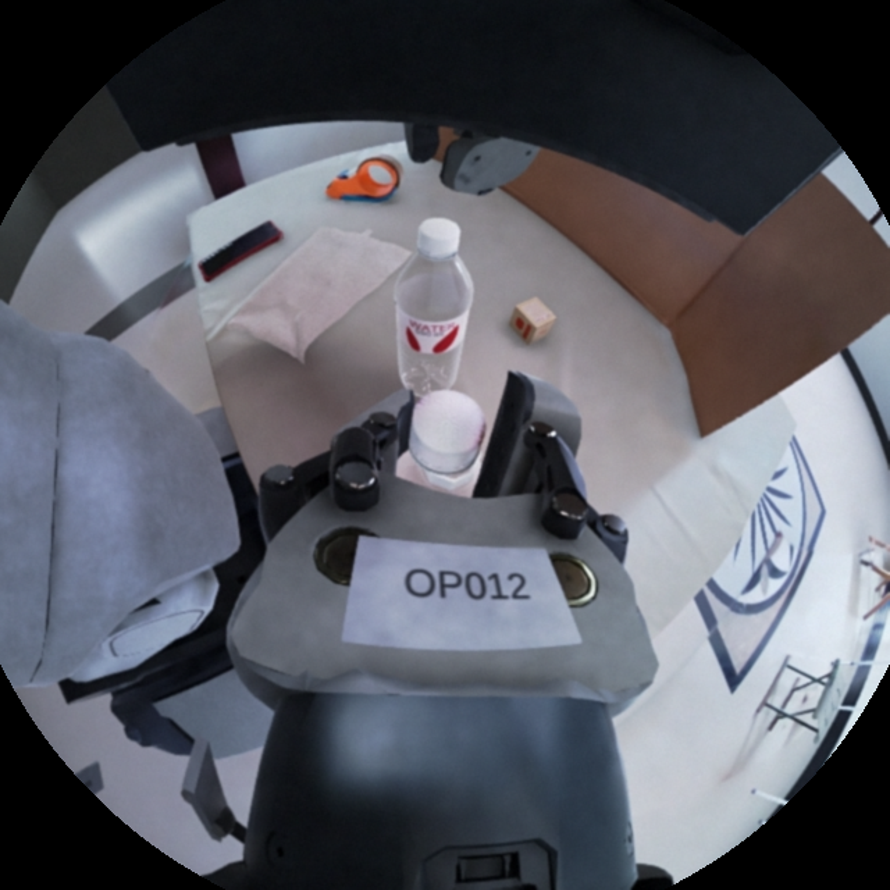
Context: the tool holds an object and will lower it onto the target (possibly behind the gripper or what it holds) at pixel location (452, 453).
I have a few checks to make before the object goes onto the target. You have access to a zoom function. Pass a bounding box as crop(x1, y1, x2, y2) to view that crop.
crop(370, 340, 510, 480)
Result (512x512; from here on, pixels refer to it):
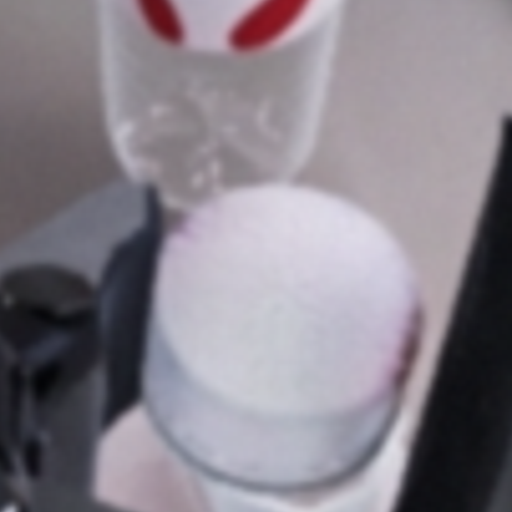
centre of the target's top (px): x=301, y=415
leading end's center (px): x=271, y=374
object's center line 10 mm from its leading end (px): x=282, y=334
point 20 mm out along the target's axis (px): x=322, y=360
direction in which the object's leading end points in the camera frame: [-0.13, 0.46, 0.88]
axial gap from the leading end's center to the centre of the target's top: 3.7 mm
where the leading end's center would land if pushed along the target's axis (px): x=268, y=384
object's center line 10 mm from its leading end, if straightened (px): x=279, y=345
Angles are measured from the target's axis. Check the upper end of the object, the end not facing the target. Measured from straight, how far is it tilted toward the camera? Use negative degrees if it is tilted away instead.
-8°
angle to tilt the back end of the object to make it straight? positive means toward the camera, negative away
+8°
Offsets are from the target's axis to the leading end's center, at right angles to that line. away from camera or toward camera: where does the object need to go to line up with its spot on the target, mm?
toward camera, 2.6 mm
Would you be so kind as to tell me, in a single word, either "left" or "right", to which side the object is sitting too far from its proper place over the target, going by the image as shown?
left
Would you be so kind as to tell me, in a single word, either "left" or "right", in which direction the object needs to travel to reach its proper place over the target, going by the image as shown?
right
